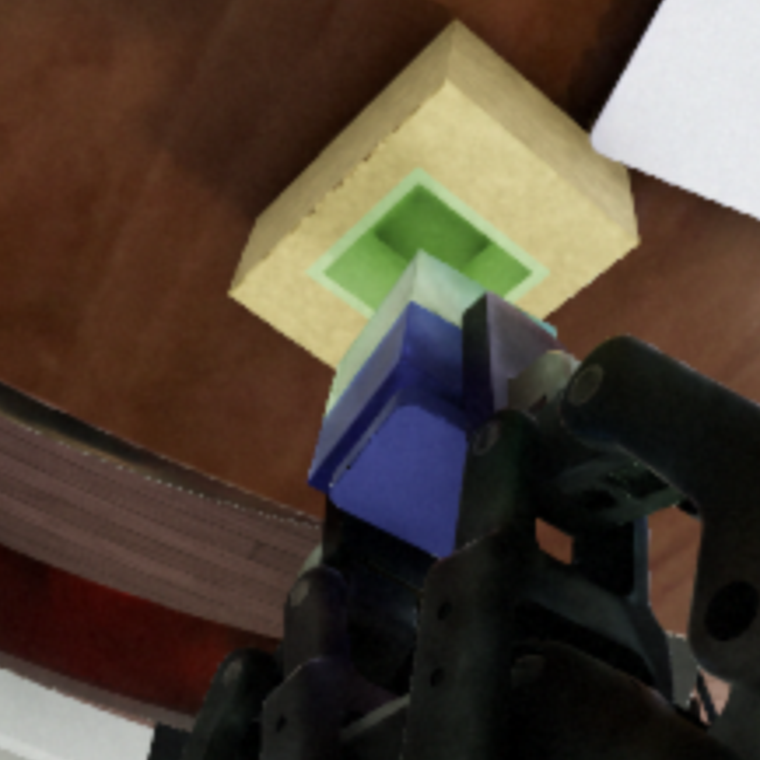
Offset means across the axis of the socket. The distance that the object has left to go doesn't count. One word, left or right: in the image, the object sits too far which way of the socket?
right

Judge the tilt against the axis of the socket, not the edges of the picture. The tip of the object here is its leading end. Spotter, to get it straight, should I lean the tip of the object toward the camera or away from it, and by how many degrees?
Toward the camera, 9.1°

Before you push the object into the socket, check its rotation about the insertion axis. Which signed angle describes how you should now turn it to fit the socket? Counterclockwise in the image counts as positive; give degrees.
-9.8°

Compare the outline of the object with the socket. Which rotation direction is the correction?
Clockwise

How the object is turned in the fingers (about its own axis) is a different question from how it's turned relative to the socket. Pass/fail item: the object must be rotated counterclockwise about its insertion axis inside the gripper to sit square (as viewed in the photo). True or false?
False

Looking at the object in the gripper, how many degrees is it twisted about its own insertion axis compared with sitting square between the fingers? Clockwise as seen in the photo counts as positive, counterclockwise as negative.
-9.2°

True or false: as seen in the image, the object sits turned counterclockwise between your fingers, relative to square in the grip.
True
